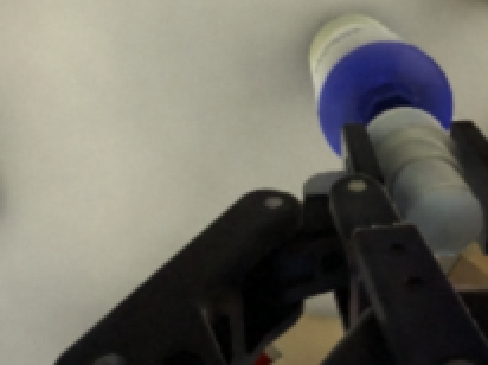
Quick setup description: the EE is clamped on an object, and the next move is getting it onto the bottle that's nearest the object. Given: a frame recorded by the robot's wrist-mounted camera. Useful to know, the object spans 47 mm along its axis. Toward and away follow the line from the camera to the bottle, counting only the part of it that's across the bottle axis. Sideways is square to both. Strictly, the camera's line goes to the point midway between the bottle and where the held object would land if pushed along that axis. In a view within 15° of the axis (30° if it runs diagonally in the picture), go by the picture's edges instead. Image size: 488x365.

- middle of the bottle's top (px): [394, 122]
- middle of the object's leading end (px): [403, 151]
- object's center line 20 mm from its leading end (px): [417, 174]
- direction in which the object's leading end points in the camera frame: [-0.02, -0.18, 0.98]
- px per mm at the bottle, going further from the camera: 2.8
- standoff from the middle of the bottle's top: 22 mm
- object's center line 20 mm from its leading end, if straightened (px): [416, 175]
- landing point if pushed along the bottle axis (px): [391, 129]
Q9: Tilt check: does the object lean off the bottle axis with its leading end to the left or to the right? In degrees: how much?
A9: 0 degrees
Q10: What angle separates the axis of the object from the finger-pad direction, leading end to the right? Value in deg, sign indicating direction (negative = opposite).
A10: 0
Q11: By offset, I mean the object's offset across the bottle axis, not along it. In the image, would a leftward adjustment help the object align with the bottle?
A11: No
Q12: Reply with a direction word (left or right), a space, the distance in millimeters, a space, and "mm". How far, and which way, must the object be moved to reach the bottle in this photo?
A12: right 2 mm
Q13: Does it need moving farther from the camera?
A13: No.
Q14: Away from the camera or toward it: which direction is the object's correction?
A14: Toward the camera.
